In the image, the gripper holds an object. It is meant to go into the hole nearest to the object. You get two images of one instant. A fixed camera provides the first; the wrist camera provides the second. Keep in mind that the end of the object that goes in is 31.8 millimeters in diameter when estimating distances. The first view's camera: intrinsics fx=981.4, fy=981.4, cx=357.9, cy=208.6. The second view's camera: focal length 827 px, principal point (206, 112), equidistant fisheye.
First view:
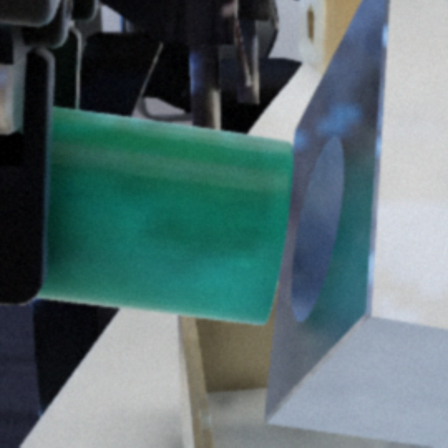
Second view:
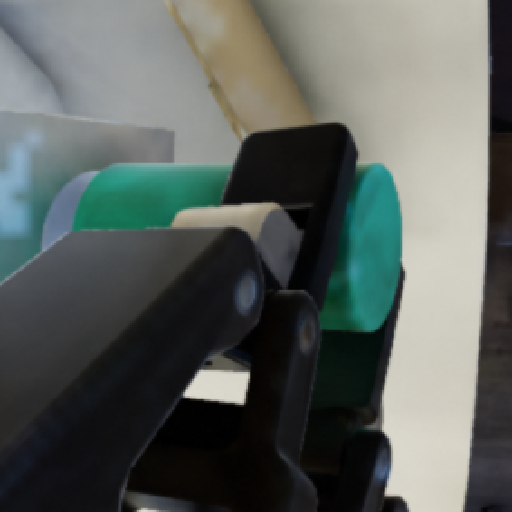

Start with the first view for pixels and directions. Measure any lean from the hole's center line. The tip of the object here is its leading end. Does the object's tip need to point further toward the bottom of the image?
Yes

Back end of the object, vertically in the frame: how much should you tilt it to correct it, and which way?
3°, up

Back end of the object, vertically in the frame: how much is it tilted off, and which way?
3°, down

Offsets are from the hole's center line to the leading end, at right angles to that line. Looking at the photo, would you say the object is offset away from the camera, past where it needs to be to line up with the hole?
No

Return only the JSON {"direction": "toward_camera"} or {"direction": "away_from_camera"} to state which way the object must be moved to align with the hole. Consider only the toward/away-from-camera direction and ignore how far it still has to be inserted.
{"direction": "away_from_camera"}

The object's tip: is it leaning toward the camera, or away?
toward

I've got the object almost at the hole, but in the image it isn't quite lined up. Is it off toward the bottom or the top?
bottom

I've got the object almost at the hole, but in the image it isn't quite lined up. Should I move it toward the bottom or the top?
top

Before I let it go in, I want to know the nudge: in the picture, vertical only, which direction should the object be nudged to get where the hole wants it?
Up
